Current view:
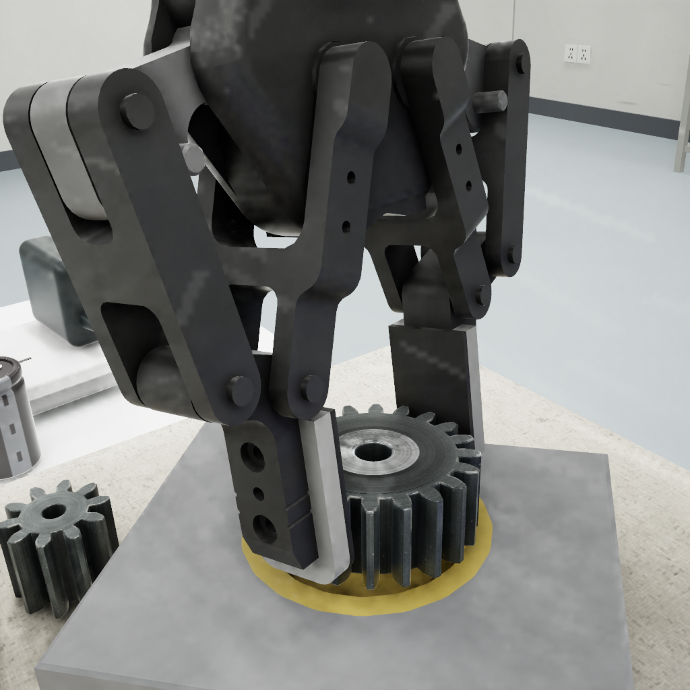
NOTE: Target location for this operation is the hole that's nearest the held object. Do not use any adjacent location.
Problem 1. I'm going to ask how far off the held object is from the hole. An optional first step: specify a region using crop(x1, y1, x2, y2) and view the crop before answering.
crop(200, 310, 580, 690)
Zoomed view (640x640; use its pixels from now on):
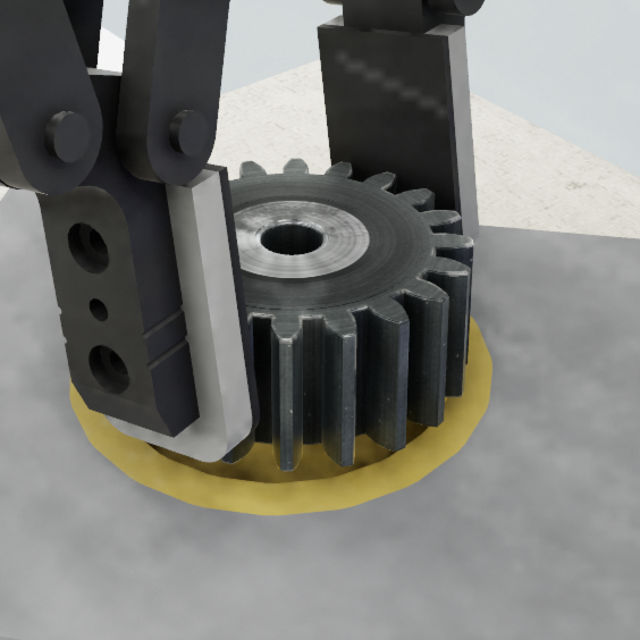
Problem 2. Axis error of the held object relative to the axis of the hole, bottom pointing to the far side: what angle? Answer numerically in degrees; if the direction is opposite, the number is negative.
-3.8
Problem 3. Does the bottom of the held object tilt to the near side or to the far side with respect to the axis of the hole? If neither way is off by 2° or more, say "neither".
Near side
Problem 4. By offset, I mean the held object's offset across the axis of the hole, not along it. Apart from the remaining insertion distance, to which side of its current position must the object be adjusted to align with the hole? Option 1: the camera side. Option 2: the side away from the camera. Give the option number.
2
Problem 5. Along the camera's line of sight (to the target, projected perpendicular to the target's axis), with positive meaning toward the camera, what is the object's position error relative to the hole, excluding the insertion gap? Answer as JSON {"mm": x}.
{"mm": 4}
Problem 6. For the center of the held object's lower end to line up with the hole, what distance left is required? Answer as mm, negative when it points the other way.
2
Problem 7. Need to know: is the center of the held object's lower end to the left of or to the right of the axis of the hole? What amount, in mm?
Right, 2 mm
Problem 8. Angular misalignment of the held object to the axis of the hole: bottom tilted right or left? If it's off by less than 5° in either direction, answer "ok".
ok
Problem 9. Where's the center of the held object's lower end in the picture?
(292, 358)
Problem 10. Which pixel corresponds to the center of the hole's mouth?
(279, 360)
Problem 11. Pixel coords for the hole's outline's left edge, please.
(108, 364)
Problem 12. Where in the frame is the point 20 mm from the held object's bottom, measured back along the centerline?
(291, 238)
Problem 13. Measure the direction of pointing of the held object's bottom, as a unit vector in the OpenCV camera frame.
[0.02, 0.92, 0.38]
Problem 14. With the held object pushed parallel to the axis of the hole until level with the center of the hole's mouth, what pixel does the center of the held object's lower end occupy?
(292, 376)
